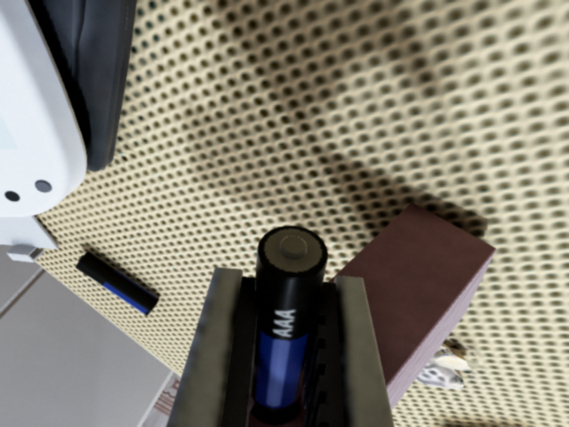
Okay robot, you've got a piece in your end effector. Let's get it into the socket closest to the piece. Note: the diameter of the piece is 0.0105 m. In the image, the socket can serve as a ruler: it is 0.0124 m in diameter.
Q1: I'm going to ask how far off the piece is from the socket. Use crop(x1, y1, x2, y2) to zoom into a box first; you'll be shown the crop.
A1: crop(170, 217, 380, 427)
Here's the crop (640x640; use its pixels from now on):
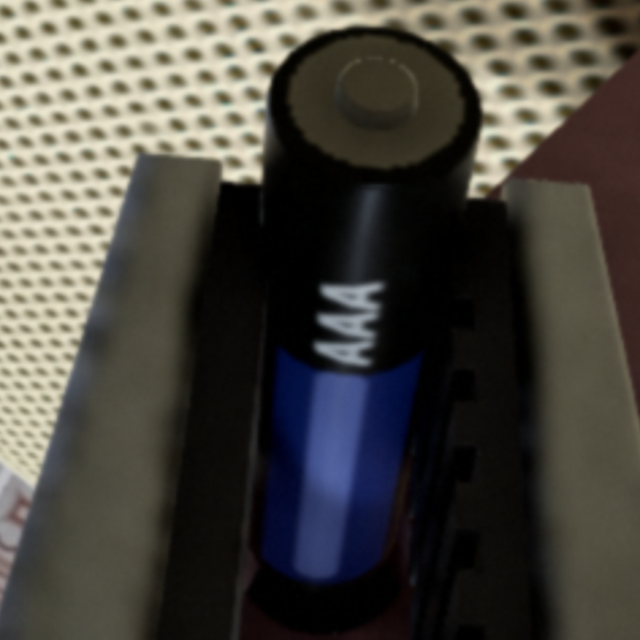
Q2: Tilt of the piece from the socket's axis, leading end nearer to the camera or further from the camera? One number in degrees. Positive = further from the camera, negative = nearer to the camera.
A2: -1
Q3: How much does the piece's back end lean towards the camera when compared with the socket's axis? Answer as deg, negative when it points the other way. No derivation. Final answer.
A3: -1
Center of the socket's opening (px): (323, 543)
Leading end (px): (319, 522)
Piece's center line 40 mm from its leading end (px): (370, 142)
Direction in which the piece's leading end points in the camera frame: [-0.08, 0.72, 0.69]
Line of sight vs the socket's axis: 24 degrees
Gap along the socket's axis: 2.9 mm
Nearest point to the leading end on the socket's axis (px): (323, 524)
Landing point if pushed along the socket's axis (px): (319, 541)
